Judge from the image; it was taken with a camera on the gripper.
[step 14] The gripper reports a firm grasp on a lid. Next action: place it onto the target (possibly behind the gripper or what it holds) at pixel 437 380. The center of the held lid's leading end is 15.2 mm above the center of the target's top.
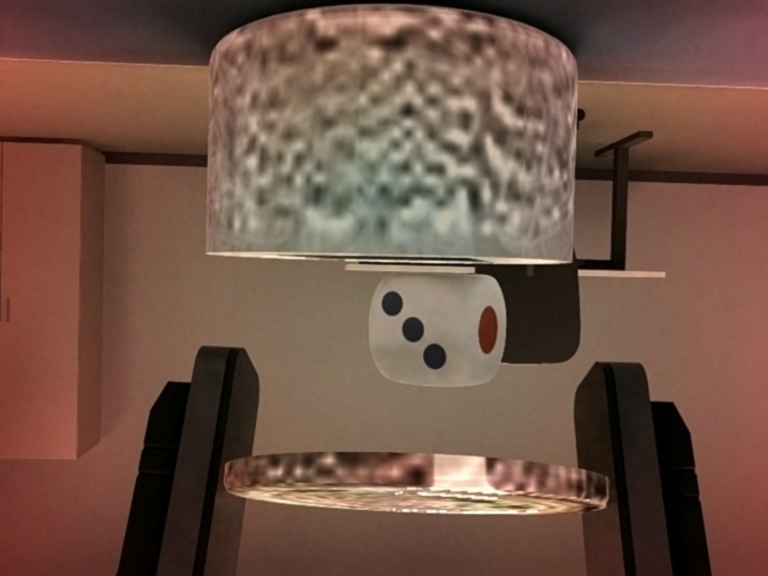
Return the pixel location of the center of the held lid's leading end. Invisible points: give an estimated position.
(414, 477)
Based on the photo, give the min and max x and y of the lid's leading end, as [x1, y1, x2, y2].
[225, 451, 609, 493]
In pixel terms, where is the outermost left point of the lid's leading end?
(231, 469)
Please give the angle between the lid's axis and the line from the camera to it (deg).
85°
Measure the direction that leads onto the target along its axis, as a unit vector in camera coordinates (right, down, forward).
[0.02, -1.00, -0.02]
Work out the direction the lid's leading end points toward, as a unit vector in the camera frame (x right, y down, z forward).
[0.04, -0.94, 0.34]
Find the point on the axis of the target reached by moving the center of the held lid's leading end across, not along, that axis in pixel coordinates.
(435, 472)
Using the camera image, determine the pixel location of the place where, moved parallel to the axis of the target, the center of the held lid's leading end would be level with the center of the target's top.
(417, 382)
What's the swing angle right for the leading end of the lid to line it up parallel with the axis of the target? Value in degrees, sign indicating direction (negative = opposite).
0
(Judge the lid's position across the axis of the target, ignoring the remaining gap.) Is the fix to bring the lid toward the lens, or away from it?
Away from the lens, 3.2 mm.
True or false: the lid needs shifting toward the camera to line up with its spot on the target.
False
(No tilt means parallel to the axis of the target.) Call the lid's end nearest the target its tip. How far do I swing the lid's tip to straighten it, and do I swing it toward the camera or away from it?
21°, toward the camera
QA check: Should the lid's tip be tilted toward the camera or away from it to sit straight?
The tip should be tilted 21° toward the camera.
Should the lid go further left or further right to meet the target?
right
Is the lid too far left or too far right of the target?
left
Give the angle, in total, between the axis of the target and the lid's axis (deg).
21°
